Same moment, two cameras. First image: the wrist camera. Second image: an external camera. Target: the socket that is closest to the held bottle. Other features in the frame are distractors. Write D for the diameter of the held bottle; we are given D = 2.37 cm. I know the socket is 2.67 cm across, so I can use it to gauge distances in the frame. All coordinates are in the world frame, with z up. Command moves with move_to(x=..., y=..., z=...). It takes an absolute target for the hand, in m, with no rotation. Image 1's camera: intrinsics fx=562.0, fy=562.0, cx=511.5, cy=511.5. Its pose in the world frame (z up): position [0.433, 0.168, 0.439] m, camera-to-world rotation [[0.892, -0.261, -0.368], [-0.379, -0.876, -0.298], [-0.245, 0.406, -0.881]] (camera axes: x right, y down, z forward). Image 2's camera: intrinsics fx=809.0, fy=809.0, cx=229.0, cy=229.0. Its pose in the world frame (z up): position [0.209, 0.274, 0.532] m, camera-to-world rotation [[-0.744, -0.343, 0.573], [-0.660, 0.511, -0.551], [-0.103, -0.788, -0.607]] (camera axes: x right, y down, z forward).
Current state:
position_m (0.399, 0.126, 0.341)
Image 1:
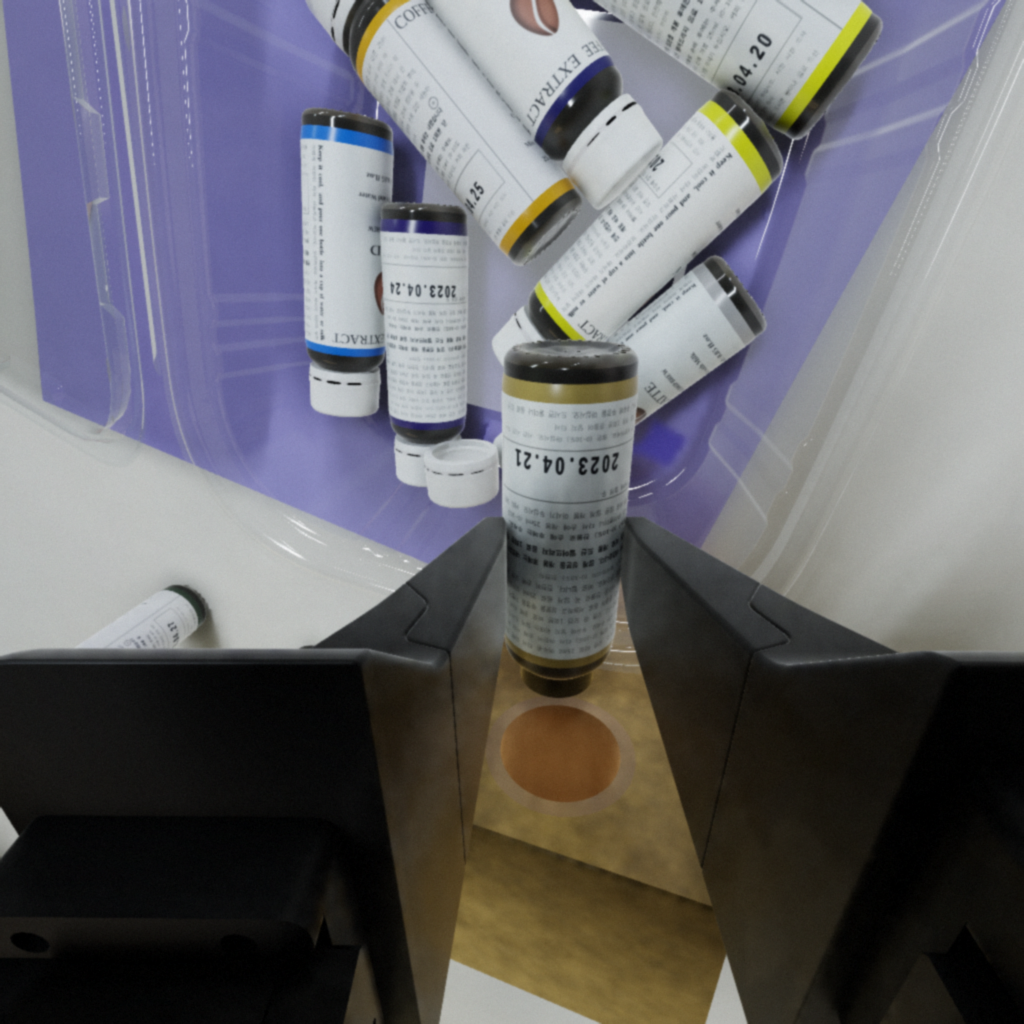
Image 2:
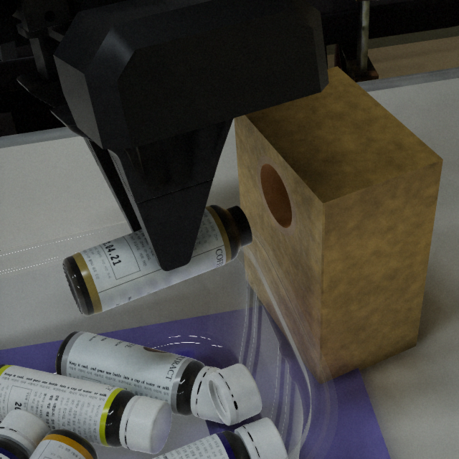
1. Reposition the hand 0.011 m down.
move_to(x=0.399, y=0.126, z=0.330)

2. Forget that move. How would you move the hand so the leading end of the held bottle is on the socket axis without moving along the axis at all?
move_to(x=0.401, y=0.125, z=0.347)
